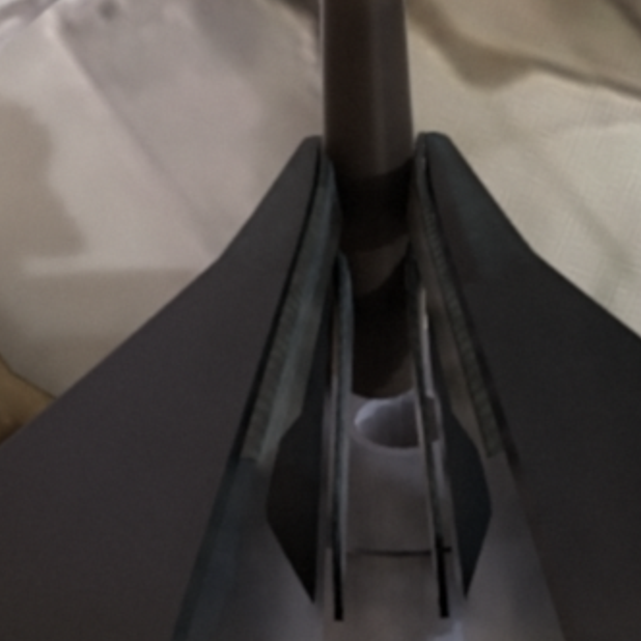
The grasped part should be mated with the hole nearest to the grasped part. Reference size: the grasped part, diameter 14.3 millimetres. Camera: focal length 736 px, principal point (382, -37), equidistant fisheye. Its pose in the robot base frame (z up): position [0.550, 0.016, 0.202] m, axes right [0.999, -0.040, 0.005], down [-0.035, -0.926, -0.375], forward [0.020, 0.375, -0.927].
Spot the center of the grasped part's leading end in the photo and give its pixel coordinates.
(380, 372)
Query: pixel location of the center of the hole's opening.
(403, 419)
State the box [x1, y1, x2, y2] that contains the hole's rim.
[355, 392, 452, 449]
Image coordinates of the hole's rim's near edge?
(405, 449)
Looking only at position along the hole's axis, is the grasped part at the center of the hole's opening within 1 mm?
No
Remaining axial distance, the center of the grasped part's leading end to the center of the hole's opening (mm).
8 mm
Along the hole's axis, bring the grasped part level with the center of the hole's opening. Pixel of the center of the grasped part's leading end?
(381, 412)
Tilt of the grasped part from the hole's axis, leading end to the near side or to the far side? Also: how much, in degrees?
Far side, 12°
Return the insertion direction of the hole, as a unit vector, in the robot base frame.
[0.00, -0.91, -0.42]
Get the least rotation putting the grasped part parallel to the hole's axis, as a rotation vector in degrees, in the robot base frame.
[-12, 0, 0]
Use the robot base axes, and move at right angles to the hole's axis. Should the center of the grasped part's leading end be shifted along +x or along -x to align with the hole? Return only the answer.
+x
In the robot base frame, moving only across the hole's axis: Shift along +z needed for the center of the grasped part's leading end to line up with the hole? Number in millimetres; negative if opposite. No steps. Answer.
2
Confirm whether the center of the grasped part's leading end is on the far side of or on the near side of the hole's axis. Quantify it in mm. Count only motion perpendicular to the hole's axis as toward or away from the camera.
Far side, 2 mm
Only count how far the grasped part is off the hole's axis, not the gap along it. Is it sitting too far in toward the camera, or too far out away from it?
Too far out away from it
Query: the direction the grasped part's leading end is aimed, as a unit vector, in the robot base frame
[0.00, -0.80, -0.60]
